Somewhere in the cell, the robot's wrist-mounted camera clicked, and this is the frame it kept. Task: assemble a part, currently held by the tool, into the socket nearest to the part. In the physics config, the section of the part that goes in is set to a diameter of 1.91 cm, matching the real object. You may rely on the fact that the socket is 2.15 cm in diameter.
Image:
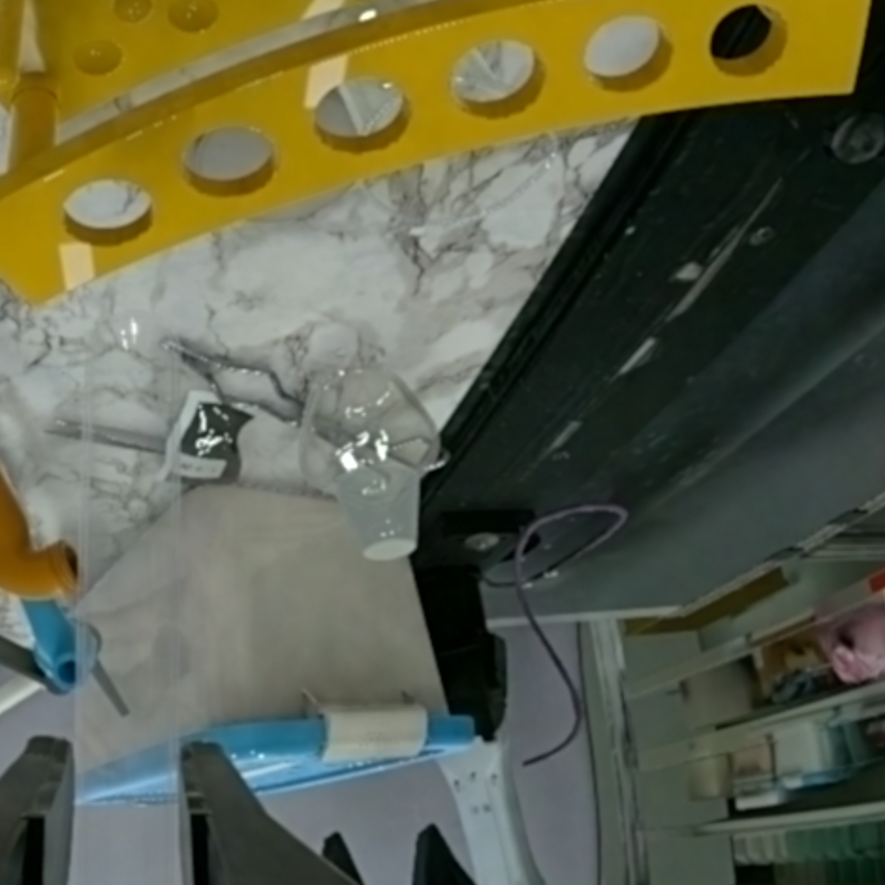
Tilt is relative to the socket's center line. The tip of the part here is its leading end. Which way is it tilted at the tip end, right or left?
right

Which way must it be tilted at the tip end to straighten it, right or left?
left

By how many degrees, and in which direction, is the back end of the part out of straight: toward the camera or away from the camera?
12°, away from the camera

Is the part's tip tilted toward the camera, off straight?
Yes.

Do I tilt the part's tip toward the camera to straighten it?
No.

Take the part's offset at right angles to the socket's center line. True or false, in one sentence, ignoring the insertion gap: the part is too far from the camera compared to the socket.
False, it is not too far from the camera.

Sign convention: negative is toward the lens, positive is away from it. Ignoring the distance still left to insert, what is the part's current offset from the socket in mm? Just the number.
-3

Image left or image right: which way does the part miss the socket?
Image right

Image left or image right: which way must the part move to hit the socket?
Image left

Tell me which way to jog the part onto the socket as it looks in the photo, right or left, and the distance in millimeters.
Left, 4 millimeters
